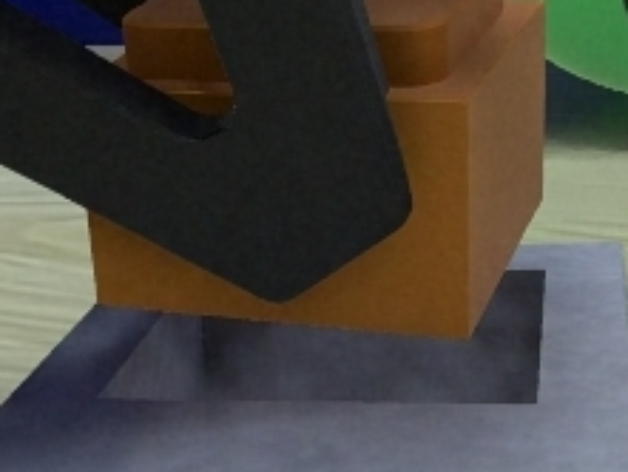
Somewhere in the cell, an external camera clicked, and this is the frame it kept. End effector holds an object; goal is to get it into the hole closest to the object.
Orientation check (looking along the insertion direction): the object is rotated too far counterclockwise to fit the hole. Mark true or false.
False
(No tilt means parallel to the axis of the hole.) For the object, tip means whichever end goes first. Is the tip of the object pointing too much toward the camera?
No
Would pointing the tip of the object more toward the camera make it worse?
No
